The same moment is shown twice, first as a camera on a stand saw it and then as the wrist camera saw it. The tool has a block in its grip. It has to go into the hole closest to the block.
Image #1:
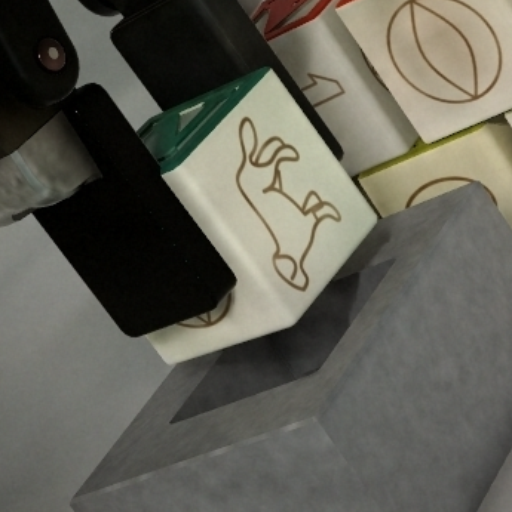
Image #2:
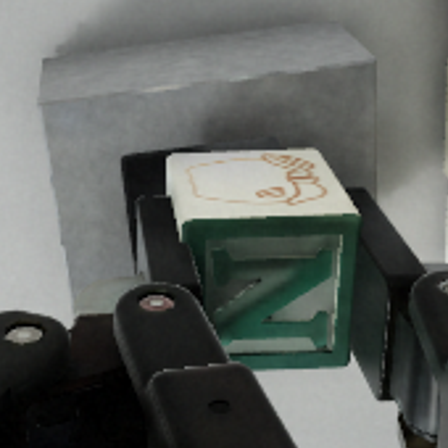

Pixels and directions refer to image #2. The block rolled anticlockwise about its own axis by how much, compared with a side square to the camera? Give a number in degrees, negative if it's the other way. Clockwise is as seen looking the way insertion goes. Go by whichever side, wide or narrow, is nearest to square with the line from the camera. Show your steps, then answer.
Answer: Across its leading end, its midline runs from x=166, y=222 to x=314, y=216
Square to the camera, that would run from x=170, y=244 to x=312, y=194
So it's rolled about 20° clockwise
=> -20

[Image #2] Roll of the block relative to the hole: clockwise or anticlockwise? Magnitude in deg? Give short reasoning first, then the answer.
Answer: Across its leading end, its midline runs from x=166, y=222 to x=314, y=216
Matched to the hole, that would run from x=166, y=229 to x=314, y=210
So it's rolled about 5° clockwise
=> Clockwise, 5°

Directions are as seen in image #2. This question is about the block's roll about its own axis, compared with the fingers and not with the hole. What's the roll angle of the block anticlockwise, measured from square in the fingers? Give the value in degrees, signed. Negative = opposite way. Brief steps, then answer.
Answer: Across its leading end, its midline runs from x=166, y=222 to x=314, y=216
Square in the fingers, that would run from x=166, y=222 to x=314, y=216
So it's rolled about 0°
=> 0

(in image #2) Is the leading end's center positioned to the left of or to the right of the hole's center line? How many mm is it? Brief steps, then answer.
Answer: Leading end at x=240, y=219, hole at x=205, y=218
Gap along the axis ≈ 5.3 mm
Pushed straight in, it lands at x=236, y=208
Its miss has a component of 32.1 px to the right
Scale that way ≈ 4.96 px/mm
Offset = 32.1 / 4.96 = 6.5 mm
=> Right, 6.5 mm

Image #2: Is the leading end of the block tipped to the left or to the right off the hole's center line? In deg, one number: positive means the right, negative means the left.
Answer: 0

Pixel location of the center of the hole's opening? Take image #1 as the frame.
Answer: x=283, y=340

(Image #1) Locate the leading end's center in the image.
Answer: x=274, y=293

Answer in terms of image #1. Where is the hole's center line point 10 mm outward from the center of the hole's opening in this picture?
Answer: x=247, y=290

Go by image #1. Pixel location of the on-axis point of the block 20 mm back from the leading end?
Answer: x=203, y=193

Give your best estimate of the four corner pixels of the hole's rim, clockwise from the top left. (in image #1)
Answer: x=252, y=312, x=398, y=255, x=318, y=372, x=166, y=426

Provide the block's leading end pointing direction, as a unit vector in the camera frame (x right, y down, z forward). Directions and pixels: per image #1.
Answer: [0.55, 0.79, 0.27]

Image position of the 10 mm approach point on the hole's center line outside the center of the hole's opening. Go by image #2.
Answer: x=212, y=240

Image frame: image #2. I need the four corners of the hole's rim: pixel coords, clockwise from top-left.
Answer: x=119, y=155, x=279, y=134, x=286, y=276, x=137, y=295

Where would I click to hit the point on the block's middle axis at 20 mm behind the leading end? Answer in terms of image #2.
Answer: x=258, y=269

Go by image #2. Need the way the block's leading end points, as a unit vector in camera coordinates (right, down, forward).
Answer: [-0.03, -0.40, 0.92]

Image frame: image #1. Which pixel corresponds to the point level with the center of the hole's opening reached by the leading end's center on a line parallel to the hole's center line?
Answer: x=293, y=320

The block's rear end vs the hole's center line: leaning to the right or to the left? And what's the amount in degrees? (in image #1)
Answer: 0°
